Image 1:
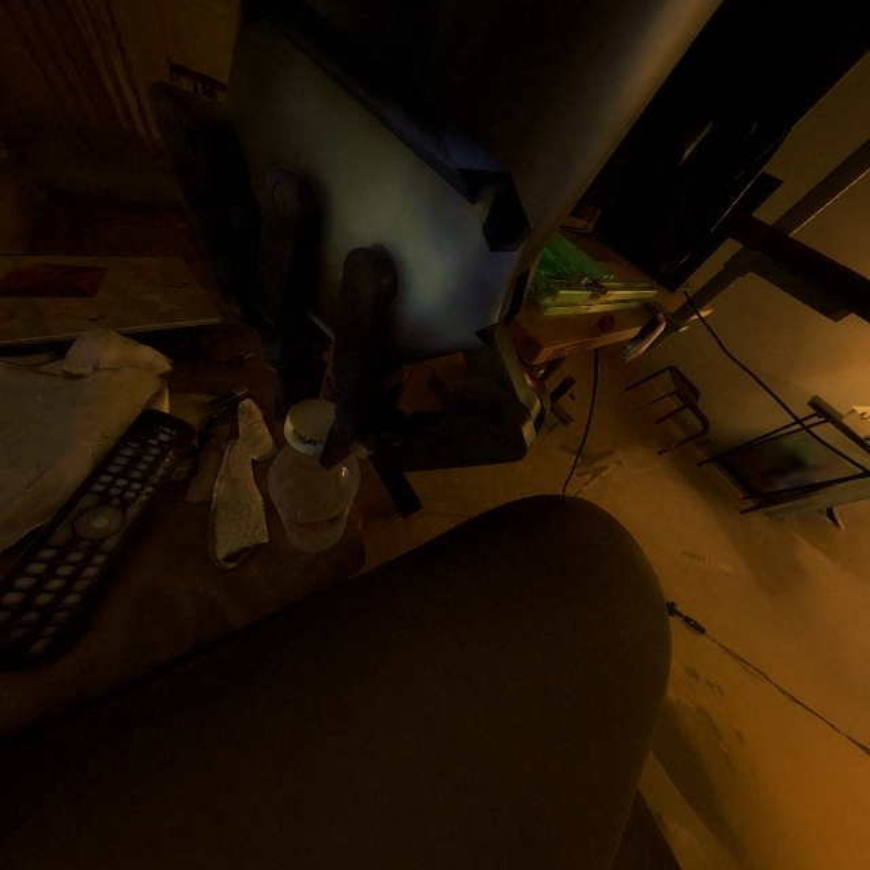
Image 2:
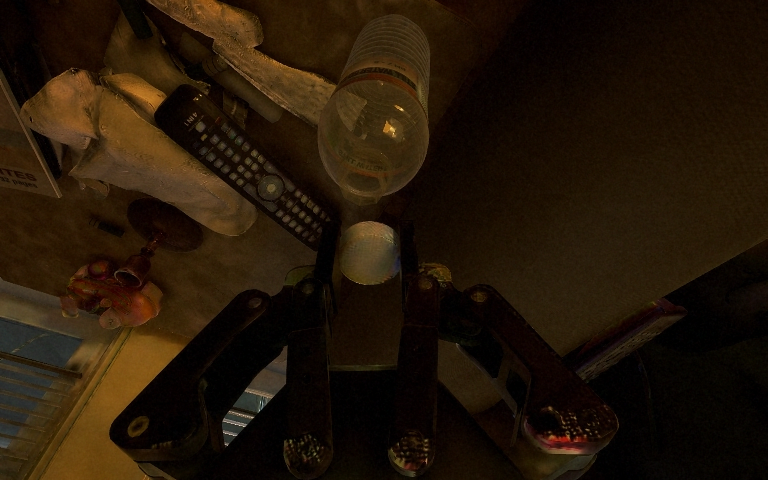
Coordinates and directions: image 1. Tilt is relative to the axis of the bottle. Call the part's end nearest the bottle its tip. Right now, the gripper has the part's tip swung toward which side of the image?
Left
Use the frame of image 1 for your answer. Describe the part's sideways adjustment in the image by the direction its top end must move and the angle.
Left, 11°
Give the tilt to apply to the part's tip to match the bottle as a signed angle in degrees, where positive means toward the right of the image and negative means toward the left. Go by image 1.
+11°
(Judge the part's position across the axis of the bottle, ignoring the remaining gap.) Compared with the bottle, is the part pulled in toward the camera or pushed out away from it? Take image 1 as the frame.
Pulled in
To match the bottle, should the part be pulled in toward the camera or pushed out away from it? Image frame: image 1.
Pushed out
